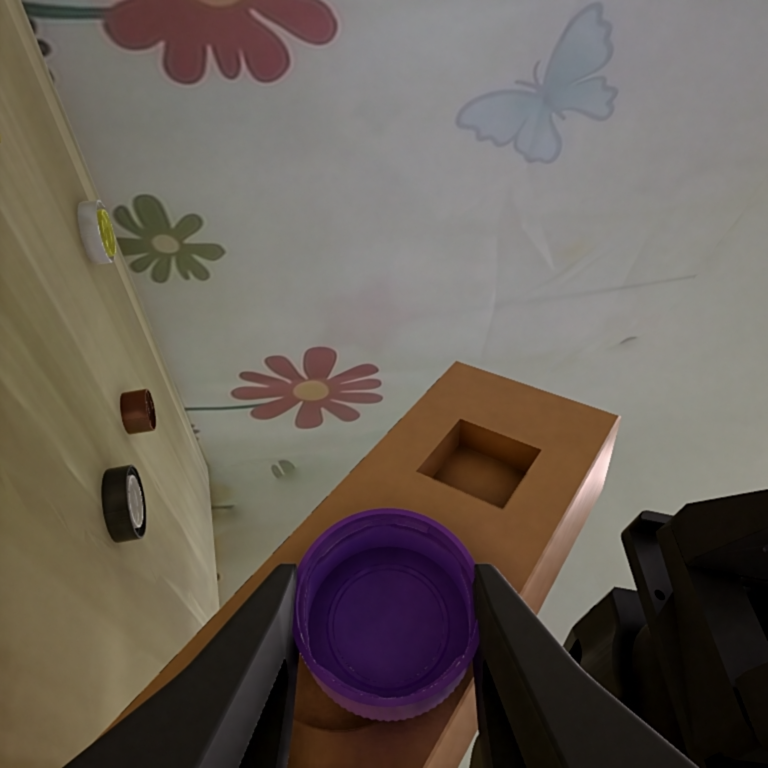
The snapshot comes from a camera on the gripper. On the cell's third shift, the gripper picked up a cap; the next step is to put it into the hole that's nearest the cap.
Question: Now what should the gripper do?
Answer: Tilt the cap's back end 18° away from the camera, pivoting on its leading end. Shift the cap 9 mm left and 5 mm away from the camera. Then push it straight in.
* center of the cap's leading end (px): (388, 625)
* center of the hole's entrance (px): (343, 641)
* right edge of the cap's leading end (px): (473, 616)
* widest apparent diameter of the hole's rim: 175 px
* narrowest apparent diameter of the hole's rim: 159 px
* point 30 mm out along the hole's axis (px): (332, 544)
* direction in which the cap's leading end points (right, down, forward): [0.02, 0.57, 0.82]
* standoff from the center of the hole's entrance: 12 mm
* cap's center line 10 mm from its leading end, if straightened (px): (387, 593)
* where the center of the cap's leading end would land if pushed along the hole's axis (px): (389, 659)
